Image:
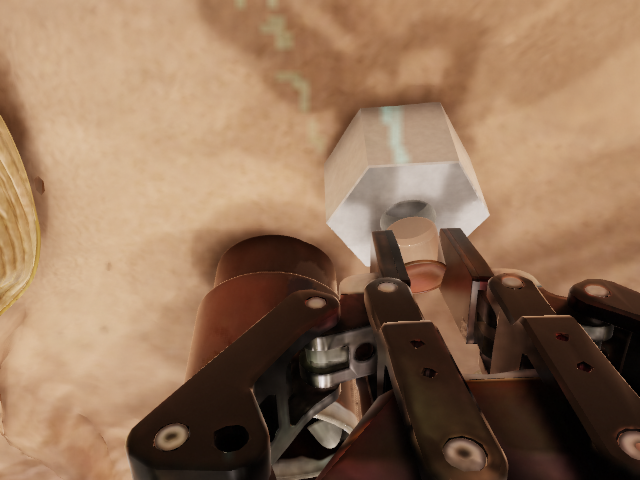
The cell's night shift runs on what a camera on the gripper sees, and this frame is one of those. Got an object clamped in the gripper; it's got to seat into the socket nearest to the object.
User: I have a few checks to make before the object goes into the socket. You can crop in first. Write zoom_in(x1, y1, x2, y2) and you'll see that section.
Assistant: zoom_in(350, 190, 460, 300)
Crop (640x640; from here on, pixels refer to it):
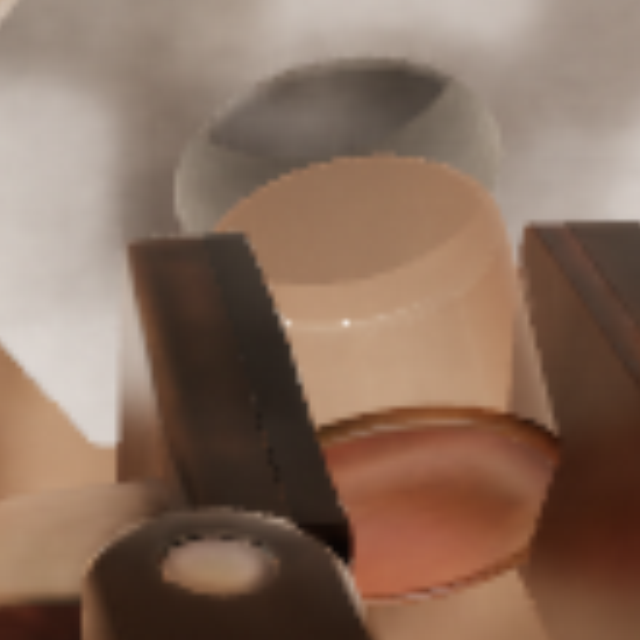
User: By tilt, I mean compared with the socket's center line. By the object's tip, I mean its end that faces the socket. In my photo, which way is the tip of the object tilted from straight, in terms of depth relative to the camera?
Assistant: Toward the camera
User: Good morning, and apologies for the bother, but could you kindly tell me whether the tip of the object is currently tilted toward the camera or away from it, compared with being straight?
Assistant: Toward
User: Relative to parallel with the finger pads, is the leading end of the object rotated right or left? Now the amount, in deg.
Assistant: 0 deg
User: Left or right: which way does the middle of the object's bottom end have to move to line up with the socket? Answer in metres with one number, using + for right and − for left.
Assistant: 0.000
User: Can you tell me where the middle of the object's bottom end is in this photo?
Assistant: [349, 243]
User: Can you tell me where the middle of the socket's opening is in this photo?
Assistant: [336, 175]
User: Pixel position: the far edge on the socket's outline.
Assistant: [357, 283]
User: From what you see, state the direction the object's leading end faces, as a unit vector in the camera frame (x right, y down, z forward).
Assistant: [-0.04, -0.80, 0.59]
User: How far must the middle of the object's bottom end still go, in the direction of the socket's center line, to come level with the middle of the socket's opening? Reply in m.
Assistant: 0.006 m
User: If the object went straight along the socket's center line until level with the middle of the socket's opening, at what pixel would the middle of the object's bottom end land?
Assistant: [336, 176]
